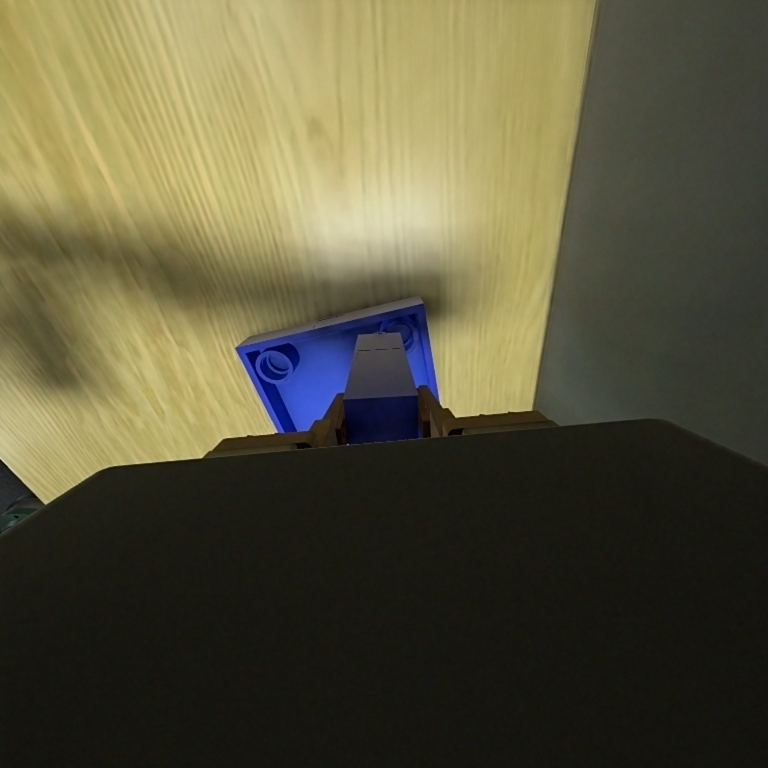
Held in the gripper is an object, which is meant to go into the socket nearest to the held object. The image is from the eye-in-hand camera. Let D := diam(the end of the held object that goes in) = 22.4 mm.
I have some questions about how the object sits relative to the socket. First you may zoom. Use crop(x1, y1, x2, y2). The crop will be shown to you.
crop(330, 310, 430, 410)
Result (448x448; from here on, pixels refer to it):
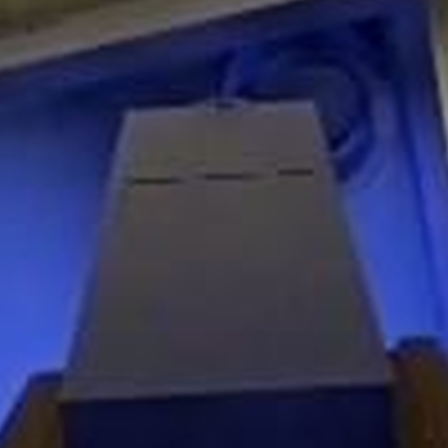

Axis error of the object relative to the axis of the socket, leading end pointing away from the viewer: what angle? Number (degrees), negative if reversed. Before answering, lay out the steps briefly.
If it were straight, the object would be seen about 20° from end-on
It's seen about 16° from end-on
Its rear end leans 20 - 16 = 4° toward the viewer, so its leading end points away from the viewer
Answer: 4

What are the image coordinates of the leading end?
(223, 150)

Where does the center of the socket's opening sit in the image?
(311, 130)

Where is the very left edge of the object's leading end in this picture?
(166, 158)

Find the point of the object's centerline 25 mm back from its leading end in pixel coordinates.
(224, 194)

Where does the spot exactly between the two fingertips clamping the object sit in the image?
(237, 412)

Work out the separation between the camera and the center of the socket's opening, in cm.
24.0 cm

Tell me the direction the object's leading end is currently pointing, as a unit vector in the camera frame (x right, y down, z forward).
[-0.02, -0.41, 0.91]

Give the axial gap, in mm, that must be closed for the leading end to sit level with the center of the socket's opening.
9.7 mm

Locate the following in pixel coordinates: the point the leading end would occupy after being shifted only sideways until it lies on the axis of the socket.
(315, 148)

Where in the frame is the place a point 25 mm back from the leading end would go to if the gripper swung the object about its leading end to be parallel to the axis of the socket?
(225, 203)

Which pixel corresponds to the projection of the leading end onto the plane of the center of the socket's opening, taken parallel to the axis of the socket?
(222, 132)
